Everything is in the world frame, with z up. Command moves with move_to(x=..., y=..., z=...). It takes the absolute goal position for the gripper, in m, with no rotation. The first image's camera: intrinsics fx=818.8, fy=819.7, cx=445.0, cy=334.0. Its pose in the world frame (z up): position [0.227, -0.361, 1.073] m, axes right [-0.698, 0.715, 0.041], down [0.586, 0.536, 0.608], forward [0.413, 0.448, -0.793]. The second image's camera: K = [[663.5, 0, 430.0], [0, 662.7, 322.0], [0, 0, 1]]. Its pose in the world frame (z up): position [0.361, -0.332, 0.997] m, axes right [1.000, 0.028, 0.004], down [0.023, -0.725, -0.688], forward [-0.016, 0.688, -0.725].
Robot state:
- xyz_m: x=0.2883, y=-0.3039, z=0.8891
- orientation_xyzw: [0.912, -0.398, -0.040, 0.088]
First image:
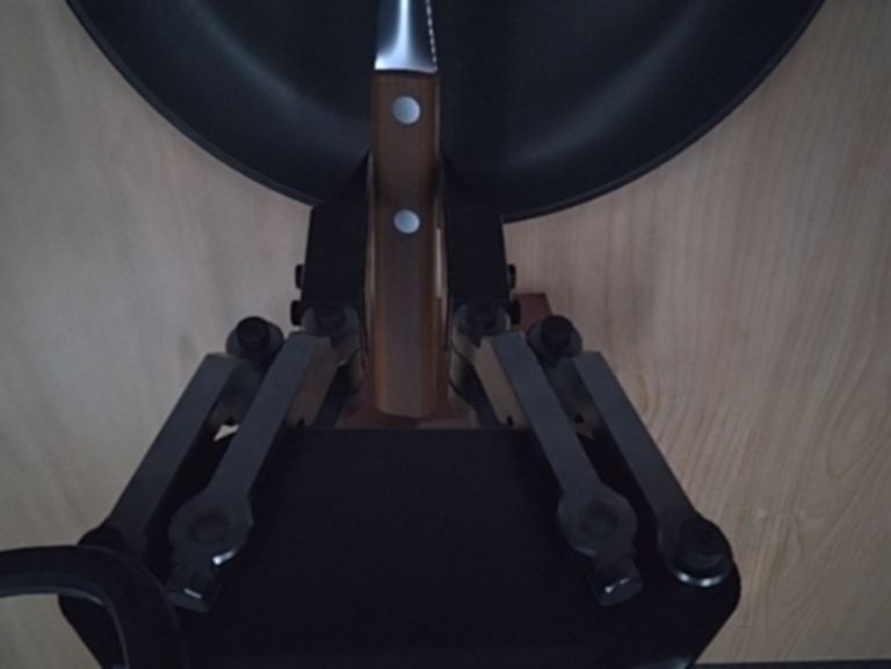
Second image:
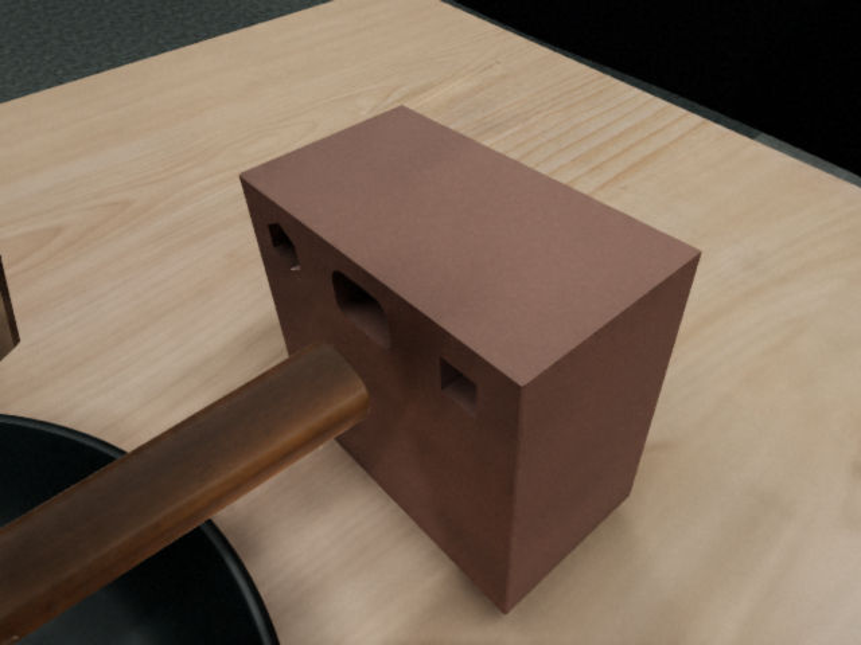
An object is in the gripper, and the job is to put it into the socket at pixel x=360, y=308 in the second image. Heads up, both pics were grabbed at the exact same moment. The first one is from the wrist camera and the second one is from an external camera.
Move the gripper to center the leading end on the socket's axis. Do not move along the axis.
move_to(x=0.2800, y=-0.2949, z=0.8895)
